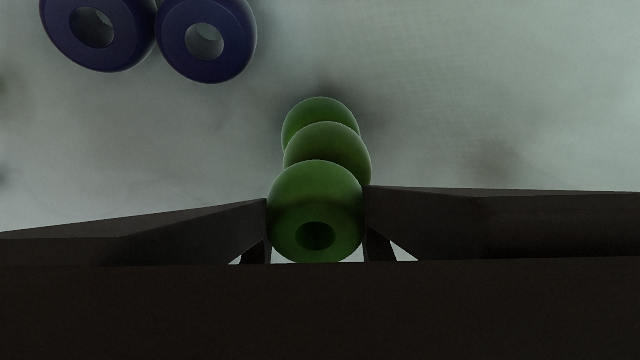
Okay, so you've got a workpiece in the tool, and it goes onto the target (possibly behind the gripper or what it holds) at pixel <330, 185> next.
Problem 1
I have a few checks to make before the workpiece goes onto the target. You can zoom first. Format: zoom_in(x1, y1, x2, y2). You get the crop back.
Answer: zoom_in(210, 100, 380, 270)
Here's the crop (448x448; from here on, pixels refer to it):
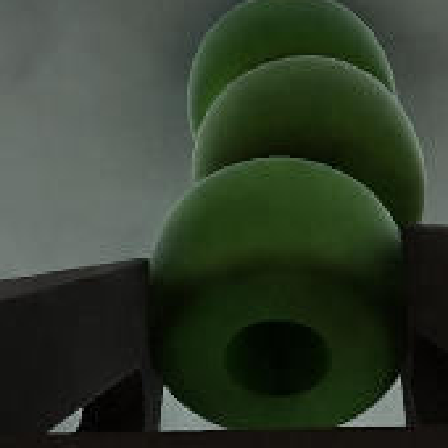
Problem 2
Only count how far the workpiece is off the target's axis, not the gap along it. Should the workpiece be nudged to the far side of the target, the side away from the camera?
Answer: Yes
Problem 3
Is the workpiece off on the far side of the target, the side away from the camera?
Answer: No
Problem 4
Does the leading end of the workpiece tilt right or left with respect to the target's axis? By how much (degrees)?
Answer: Right, 6.2°
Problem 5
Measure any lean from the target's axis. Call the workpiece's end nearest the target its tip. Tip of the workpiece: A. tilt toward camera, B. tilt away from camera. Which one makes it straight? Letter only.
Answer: A
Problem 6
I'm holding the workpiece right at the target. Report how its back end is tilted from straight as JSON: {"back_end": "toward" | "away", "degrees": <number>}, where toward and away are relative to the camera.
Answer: {"back_end": "toward", "degrees": 2.2}
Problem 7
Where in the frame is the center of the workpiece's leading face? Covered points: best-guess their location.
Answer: (280, 244)
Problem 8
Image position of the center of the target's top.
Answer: (316, 224)
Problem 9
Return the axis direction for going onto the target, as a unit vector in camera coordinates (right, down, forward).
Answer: [-0.11, -0.61, 0.79]
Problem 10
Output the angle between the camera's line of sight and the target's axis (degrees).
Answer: 39.3°
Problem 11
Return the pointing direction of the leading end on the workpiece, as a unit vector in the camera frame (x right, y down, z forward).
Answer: [0.01, -0.60, 0.80]
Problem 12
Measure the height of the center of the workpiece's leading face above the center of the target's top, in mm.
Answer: 3.5 mm
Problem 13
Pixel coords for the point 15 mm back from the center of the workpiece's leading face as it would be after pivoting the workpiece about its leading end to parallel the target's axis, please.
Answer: (294, 337)
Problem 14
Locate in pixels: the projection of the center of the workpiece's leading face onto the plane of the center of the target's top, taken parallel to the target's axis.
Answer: (277, 225)
